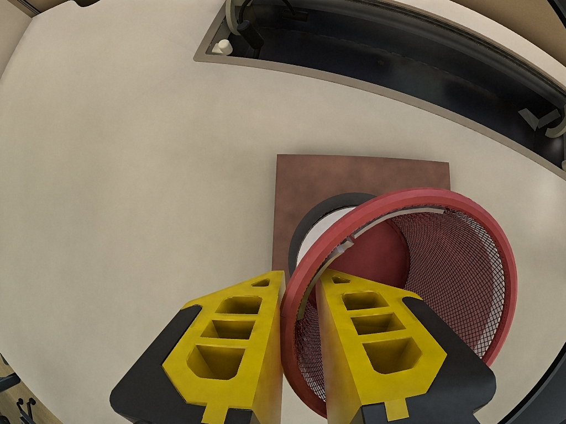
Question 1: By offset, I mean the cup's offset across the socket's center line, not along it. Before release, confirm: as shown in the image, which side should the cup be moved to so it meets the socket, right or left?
Right

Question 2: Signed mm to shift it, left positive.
-2 mm

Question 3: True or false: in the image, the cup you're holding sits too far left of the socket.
True

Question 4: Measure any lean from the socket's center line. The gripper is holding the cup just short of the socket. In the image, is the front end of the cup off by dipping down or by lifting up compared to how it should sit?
up

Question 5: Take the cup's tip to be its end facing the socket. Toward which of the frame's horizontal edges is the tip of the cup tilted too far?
Toward the top edge

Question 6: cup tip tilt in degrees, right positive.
-5

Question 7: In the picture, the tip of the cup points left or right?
left

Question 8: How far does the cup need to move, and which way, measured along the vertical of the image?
3 mm toward the top

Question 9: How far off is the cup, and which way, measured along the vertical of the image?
3 mm toward the bottom

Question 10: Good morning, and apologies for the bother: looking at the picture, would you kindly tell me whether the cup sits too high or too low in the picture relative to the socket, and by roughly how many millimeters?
Too low, by 3 mm
